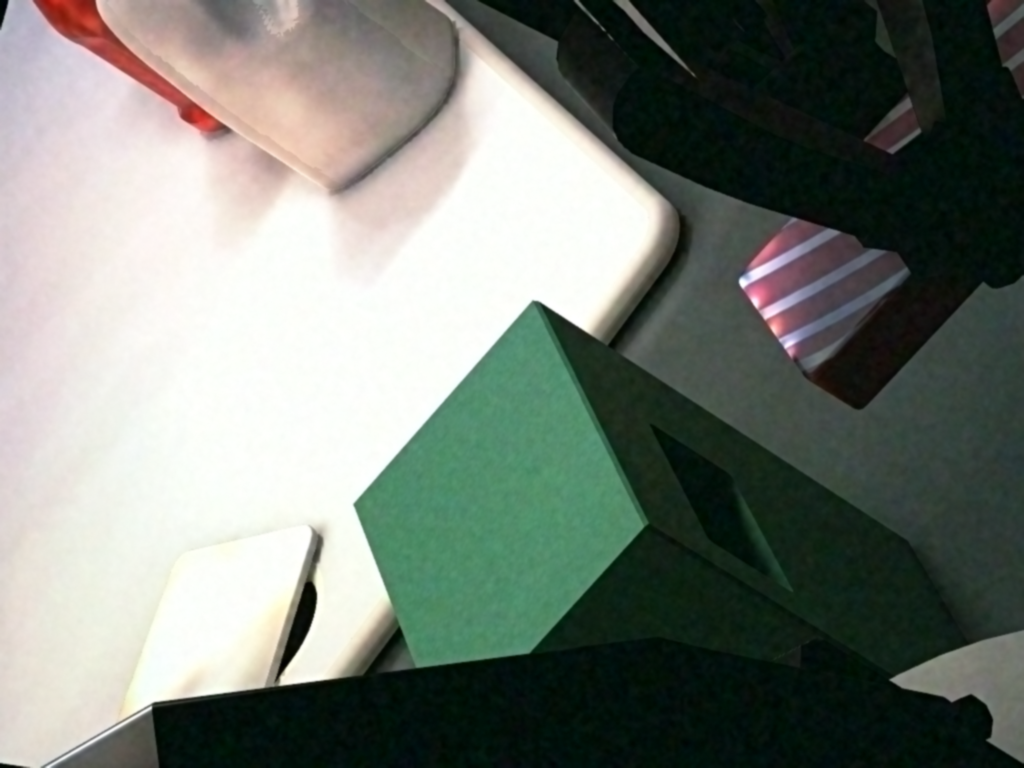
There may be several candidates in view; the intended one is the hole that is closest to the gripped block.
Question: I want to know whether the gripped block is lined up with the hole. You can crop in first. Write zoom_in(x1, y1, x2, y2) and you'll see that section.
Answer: zoom_in(380, 150, 990, 760)
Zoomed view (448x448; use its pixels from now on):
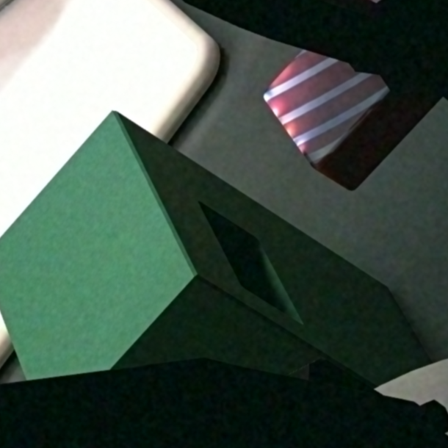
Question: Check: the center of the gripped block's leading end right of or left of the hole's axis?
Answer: Left
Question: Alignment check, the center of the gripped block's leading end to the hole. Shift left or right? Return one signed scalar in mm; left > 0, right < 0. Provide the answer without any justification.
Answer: -7.0
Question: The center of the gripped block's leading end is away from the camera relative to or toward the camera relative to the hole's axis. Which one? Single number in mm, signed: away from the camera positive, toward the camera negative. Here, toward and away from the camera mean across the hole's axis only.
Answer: 8.4
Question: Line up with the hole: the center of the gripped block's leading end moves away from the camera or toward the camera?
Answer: Toward
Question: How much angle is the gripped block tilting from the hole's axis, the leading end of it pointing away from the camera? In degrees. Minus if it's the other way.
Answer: -1
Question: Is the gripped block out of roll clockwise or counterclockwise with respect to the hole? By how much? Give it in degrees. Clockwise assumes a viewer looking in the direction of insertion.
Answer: Counterclockwise, 9°
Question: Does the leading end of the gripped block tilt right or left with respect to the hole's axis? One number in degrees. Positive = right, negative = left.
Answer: -1
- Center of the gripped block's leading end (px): (305, 144)
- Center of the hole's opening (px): (249, 261)
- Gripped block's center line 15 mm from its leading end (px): (360, 85)
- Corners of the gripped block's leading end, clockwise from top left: (259, 94), (298, 118), (352, 195), (313, 171)
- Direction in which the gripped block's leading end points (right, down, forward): [-0.65, 0.72, 0.25]
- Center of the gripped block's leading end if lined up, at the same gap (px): (327, 176)
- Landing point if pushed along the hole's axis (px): (229, 228)
